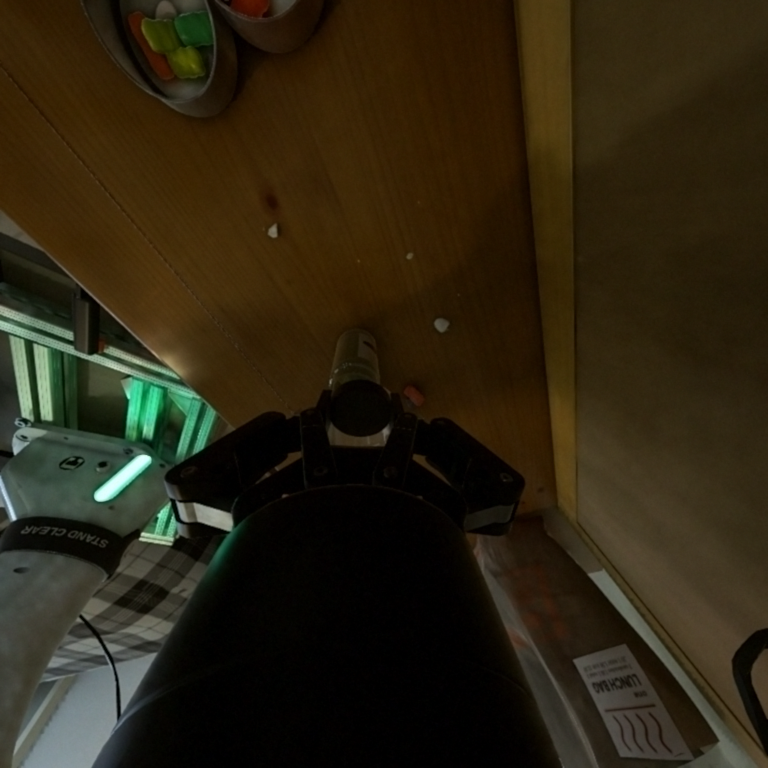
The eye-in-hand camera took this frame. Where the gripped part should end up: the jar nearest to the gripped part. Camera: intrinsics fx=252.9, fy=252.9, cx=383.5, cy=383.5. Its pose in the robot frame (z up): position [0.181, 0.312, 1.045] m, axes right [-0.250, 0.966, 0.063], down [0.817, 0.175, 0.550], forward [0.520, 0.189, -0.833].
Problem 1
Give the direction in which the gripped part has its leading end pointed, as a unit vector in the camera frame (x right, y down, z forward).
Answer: [-0.04, -0.57, 0.82]
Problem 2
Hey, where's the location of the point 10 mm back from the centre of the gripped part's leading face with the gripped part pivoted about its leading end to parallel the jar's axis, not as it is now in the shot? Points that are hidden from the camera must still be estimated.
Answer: (360, 413)
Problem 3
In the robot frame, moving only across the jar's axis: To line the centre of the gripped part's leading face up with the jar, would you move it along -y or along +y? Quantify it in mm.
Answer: -y, 5.0 mm
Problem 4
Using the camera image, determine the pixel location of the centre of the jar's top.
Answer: (354, 393)
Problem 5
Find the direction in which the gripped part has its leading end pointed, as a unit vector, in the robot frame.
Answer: [-0.02, 0.02, -1.00]
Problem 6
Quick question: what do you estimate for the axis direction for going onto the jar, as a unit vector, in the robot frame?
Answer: [0.00, 0.00, -1.00]
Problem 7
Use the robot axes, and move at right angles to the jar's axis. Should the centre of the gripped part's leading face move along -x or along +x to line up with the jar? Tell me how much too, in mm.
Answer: +x, 2.9 mm
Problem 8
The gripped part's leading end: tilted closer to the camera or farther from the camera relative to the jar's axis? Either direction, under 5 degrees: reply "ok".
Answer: ok
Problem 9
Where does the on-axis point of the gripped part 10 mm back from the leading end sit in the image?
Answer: (360, 413)
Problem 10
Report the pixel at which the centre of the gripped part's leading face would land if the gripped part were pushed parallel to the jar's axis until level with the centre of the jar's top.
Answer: (361, 391)
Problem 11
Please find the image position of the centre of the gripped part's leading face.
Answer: (361, 404)
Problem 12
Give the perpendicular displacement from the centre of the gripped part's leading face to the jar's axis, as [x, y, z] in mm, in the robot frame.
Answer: [2.9, -5.0, 0.0]
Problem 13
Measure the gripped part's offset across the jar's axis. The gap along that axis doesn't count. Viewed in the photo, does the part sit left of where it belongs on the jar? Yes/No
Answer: No
